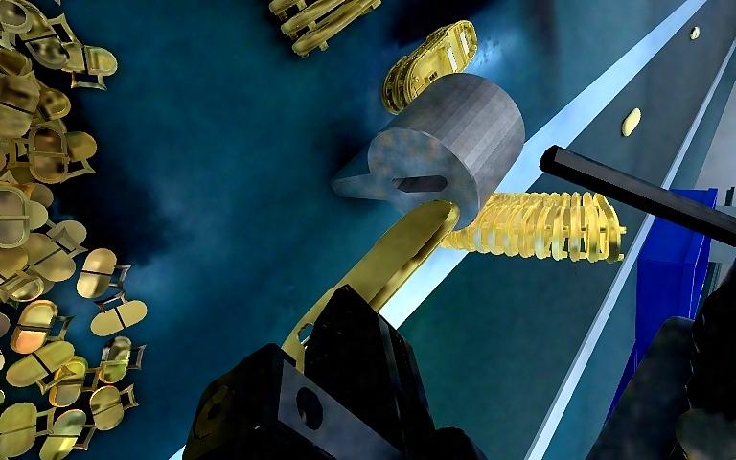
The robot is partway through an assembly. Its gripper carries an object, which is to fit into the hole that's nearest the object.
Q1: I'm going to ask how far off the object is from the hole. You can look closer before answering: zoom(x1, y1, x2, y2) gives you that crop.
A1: zoom(210, 150, 510, 450)
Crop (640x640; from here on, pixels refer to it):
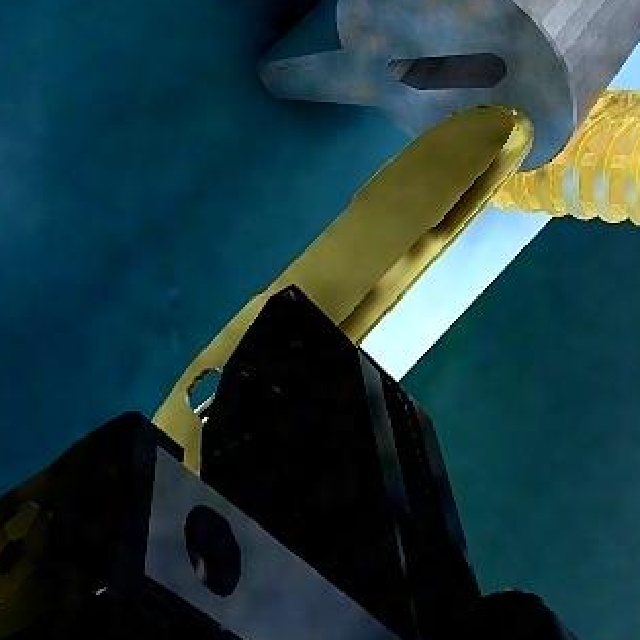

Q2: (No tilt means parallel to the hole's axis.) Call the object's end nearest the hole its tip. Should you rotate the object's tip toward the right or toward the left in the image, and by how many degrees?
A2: Toward the left, 4°

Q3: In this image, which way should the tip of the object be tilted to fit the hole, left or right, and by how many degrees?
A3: Left, 4 degrees

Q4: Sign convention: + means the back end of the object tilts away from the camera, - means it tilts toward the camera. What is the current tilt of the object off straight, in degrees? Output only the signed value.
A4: +11

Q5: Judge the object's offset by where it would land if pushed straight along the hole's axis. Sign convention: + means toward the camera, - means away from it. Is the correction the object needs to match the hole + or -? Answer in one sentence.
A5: The correction is -.

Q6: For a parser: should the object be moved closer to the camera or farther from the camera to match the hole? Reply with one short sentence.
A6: It should be moved farther from the camera.
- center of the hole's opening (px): [445, 72]
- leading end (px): [505, 111]
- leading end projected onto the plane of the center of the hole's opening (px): [512, 103]
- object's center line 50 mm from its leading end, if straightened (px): [371, 283]
